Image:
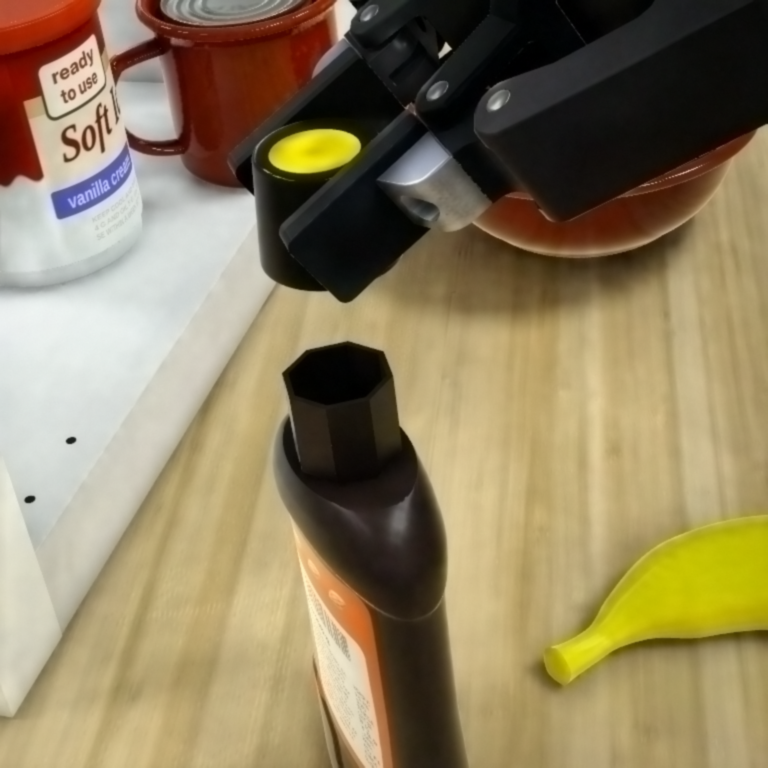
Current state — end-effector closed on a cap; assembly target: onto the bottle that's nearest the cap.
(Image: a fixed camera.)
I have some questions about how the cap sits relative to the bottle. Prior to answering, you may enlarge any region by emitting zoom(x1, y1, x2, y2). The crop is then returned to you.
zoom(110, 0, 520, 410)
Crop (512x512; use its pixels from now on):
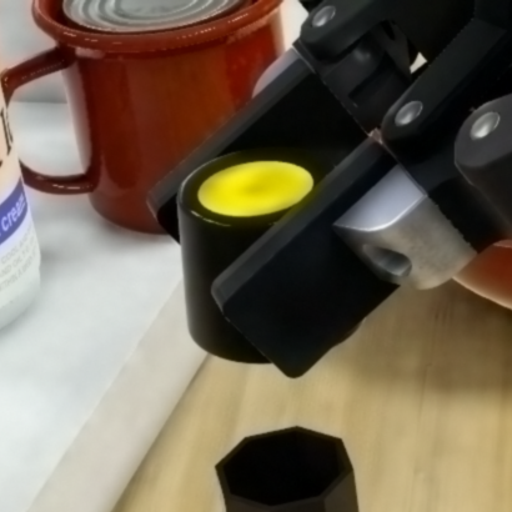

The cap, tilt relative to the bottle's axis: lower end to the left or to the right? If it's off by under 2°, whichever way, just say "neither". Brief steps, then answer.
Lower end at (277, 315)
20 mm back along its center line: (263, 215)
If it were straight, that would be at (263, 215)
The difference has a component of 0.7 px to the right
At about 5.89 px/mm, that's 0.7 / 5.89 = 0.1 mm
Its top leans asin(0.1 / 20) = 0° that way
Answer: neither

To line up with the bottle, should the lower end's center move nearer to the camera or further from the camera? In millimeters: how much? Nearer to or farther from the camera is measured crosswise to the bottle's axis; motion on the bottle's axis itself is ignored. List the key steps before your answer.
Lower end at (277, 315), bottle at (283, 467)
Gap along the axis ≈ 32.1 mm
Pushed straight on, it lands at (299, 461)
Its miss has a component of 3.7 px further from the camera
Scale that way ≈ 3.15 px/mm
Offset = 3.7 / 3.15 = 1.2 mm
Answer: 1.2 mm nearer

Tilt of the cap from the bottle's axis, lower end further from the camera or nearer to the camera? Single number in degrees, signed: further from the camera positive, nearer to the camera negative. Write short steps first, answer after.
If it were straight, the cap would be seen about 59° from end-on
It's seen about 59° from end-on
Its top leans 59 - 59 = 0°
Answer: 0

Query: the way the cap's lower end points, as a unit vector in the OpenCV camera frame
[0.10, 0.80, 0.59]

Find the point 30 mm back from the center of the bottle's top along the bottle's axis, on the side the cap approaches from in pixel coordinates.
(263, 331)
